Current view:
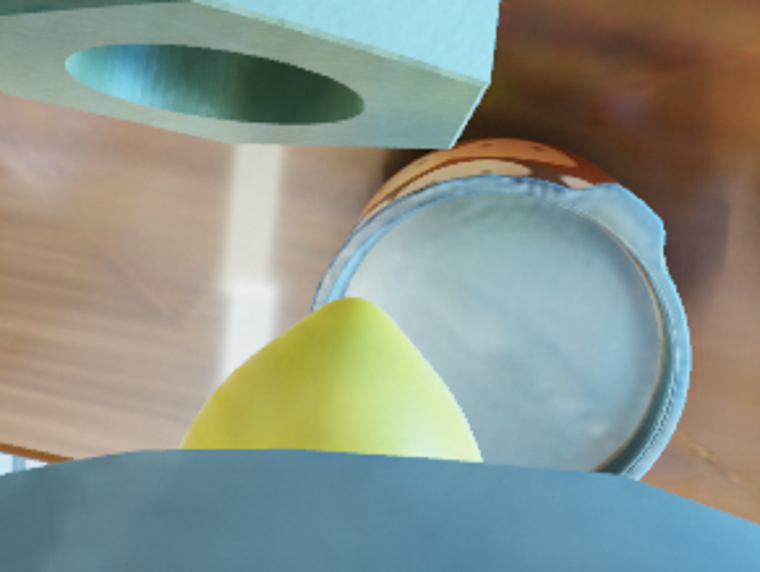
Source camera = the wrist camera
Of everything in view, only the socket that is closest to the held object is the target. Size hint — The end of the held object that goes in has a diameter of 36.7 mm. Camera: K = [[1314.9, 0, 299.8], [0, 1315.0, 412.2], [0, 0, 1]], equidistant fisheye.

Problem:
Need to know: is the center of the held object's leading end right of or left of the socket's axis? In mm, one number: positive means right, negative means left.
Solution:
21.1
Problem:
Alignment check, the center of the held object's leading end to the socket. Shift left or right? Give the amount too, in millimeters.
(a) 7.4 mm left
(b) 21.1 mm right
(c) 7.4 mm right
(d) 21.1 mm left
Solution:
d
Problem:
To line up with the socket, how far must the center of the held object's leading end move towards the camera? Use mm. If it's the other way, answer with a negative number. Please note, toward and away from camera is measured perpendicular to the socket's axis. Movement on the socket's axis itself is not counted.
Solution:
-1.2
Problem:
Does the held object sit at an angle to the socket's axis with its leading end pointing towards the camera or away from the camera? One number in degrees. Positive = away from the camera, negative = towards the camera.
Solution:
4
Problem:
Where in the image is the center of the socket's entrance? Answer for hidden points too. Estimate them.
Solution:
(214, 87)
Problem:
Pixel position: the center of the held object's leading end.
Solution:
(356, 297)
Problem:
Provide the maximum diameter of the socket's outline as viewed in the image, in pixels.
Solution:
303 px
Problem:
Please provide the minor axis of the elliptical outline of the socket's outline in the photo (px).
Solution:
69 px
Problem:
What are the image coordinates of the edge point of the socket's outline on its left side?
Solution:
(66, 69)
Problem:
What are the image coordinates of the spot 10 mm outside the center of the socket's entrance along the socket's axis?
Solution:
(203, 164)
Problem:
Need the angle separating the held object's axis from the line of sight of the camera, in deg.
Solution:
81 degrees
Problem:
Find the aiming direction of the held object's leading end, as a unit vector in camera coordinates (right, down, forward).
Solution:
[0.13, -0.99, 0.07]
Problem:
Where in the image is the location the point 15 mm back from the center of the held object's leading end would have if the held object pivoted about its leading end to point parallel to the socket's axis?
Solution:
(339, 418)
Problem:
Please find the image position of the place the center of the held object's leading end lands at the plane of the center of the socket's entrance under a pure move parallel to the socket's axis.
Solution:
(381, 109)
